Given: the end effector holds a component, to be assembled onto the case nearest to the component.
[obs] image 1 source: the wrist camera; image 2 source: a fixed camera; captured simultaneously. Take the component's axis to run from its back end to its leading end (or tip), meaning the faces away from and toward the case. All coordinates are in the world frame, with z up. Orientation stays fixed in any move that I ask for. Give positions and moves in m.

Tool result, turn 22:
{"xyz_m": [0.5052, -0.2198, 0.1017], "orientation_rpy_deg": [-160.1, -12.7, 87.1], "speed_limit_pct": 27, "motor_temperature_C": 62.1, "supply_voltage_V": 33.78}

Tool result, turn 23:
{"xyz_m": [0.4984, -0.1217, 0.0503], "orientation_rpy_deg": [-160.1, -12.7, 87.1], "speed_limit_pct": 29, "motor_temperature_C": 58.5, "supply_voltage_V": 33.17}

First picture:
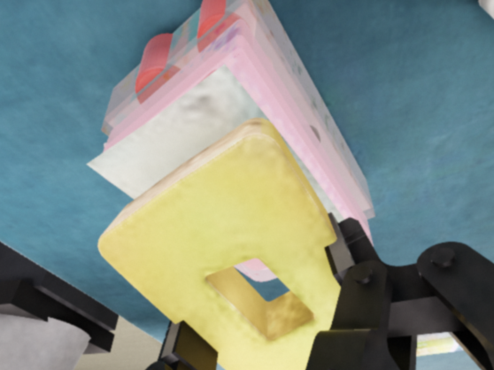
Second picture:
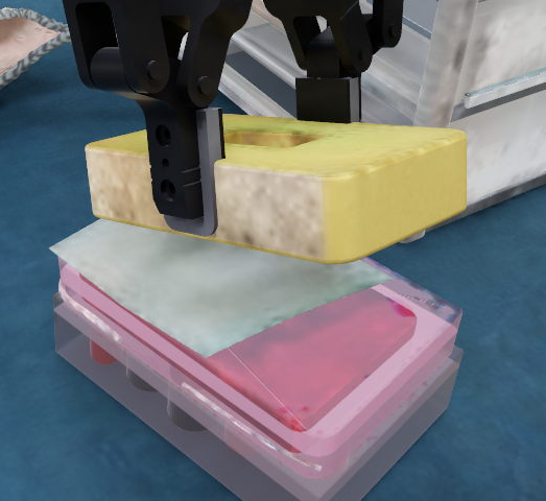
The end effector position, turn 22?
[0.5052, -0.2198, 0.1017]
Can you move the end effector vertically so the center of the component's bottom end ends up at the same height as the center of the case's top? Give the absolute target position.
[0.4984, -0.1217, 0.0210]
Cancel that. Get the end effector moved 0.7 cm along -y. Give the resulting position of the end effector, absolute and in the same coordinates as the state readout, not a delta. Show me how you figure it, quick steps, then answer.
Now at [0.4984, -0.1217, 0.0503]
Move by [0.0000, -0.0070, 0.0000]
x: 0.4984 + 0.0000 = 0.4984
y: -0.1217 - 0.0070 = -0.1287
z: 0.0503 + 0.0000 = 0.0503
Answer: [0.4984, -0.1287, 0.0503]
